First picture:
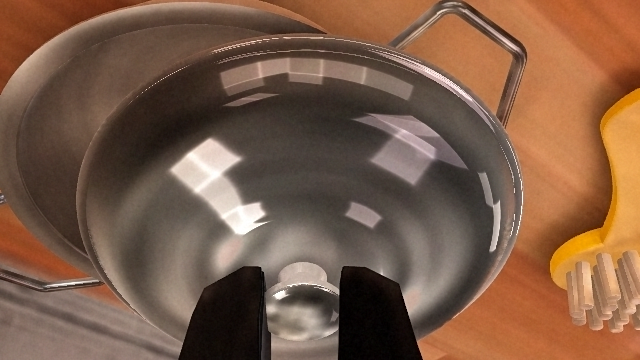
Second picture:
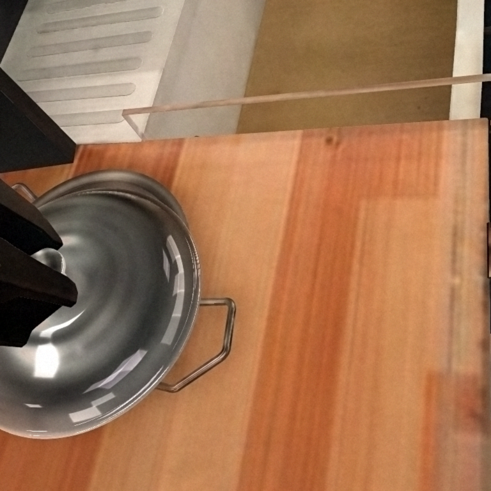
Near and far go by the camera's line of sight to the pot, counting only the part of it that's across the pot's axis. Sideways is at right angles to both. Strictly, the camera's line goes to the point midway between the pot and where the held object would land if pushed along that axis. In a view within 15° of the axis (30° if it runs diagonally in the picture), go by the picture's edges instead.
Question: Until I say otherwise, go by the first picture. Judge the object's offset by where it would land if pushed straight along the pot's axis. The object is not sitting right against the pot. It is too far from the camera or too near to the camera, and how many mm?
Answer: Too near to the camera, by 3 mm.

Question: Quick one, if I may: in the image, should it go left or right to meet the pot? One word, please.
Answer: left

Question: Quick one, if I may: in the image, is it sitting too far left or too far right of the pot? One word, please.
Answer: right

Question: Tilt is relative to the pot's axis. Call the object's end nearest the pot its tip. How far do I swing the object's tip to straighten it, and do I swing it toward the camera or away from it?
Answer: 6°, toward the camera

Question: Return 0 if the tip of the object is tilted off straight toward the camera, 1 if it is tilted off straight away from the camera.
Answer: 1
